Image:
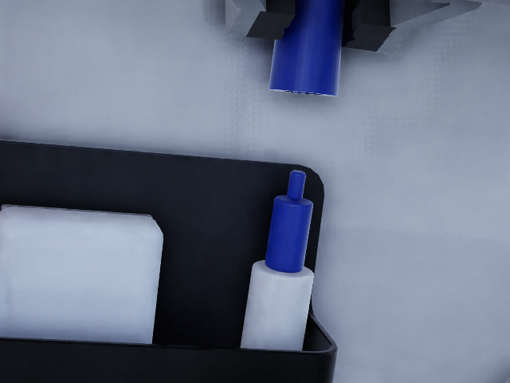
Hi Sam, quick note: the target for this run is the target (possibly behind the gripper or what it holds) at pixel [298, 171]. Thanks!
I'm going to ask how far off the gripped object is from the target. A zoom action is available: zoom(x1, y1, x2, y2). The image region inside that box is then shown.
zoom(130, 0, 430, 300)
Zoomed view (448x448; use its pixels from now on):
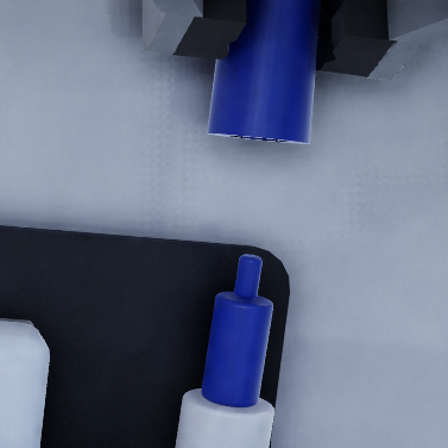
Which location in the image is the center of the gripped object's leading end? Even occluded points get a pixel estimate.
(258, 138)
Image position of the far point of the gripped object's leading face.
(258, 140)
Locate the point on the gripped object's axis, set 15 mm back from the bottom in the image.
(266, 56)
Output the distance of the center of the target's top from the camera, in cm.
34.7 cm
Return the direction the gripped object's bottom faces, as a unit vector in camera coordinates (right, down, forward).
[-0.10, 0.99, 0.05]
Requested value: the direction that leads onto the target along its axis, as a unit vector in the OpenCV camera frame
[-0.12, 0.97, 0.19]
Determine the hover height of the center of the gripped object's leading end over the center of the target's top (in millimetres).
22
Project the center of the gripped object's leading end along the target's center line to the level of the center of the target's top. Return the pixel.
(242, 255)
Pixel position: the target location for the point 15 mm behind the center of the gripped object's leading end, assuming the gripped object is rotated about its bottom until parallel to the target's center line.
(269, 57)
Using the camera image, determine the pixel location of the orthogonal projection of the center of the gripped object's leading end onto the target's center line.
(267, 139)
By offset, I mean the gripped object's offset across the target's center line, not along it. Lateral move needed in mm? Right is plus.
2 mm
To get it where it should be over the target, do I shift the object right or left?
right
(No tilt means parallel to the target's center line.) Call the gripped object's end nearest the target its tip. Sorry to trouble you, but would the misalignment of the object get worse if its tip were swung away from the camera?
No
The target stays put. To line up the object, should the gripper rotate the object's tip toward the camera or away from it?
Rotate the tip 8° away from the camera.
